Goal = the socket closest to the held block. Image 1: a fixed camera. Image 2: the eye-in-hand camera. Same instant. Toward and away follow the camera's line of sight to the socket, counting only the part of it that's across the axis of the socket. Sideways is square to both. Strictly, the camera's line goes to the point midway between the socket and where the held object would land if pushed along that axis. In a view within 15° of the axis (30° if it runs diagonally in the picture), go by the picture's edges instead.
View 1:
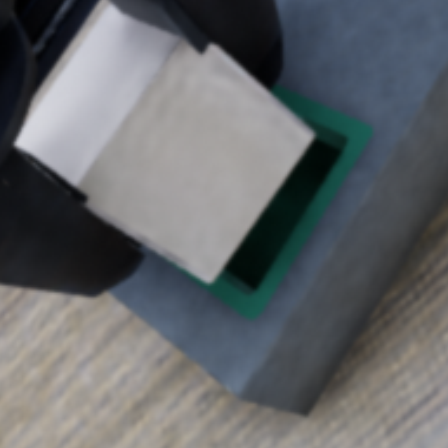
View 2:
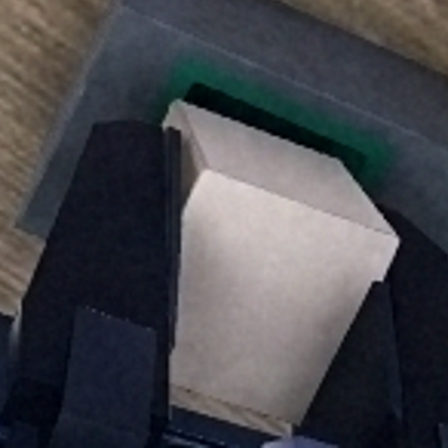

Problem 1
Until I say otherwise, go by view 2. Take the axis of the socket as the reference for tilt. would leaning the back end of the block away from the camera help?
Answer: yes
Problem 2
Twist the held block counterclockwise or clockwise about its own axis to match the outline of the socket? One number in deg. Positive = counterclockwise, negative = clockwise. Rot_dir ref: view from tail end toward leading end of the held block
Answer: 0
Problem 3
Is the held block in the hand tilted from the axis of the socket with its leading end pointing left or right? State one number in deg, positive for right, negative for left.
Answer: -12
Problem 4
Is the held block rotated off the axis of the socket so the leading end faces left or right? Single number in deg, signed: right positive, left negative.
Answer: -12
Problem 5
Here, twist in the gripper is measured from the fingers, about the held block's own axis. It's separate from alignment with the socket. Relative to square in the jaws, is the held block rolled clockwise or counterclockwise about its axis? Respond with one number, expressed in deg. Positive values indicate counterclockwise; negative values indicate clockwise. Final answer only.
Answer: -1
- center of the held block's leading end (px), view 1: (217, 186)
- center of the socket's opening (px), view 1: (236, 182)
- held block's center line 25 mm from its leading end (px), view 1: (115, 106)
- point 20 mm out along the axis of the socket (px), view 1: (175, 143)
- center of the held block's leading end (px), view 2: (223, 214)
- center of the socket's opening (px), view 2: (241, 191)
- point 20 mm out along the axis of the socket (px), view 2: (237, 273)
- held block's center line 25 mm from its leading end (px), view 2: (255, 286)
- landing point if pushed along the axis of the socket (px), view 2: (225, 191)
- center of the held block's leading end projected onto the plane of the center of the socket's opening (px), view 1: (234, 196)
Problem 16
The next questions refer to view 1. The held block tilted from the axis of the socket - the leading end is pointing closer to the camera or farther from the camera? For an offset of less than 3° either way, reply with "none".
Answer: closer
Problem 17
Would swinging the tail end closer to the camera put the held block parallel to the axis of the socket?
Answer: yes
